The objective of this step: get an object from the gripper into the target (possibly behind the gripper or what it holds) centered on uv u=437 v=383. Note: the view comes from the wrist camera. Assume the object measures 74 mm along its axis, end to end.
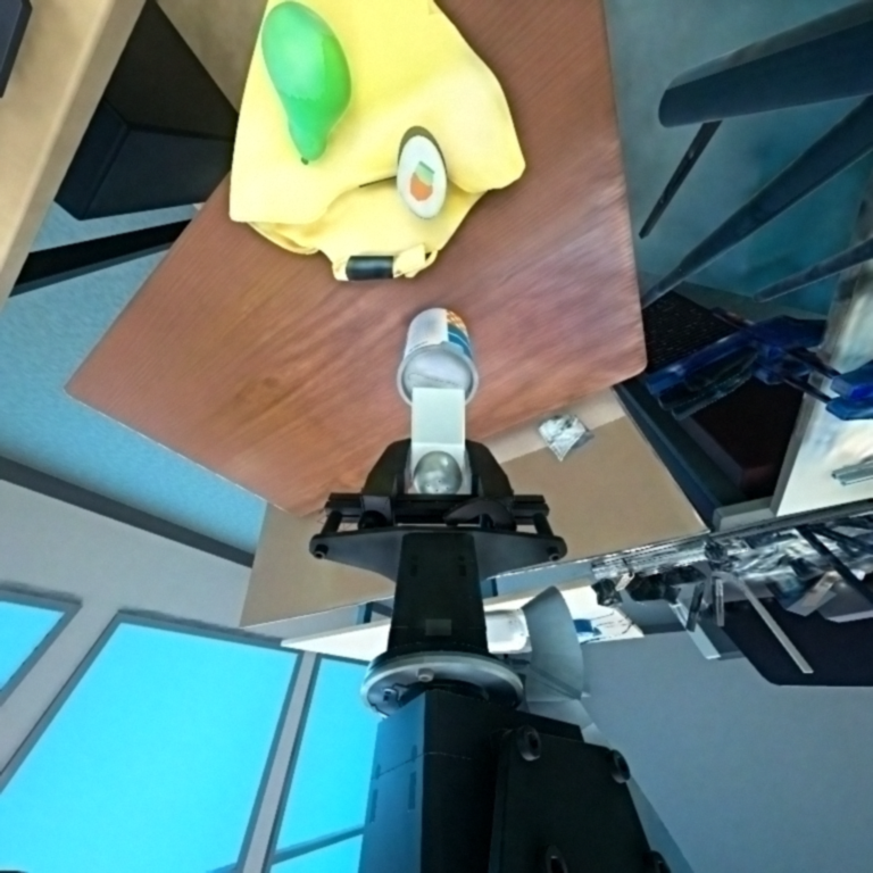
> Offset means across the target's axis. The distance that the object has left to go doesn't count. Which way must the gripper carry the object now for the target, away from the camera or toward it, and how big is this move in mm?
Away from the camera, 3 mm.
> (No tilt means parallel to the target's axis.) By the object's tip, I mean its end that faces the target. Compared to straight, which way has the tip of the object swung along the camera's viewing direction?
Away from the camera
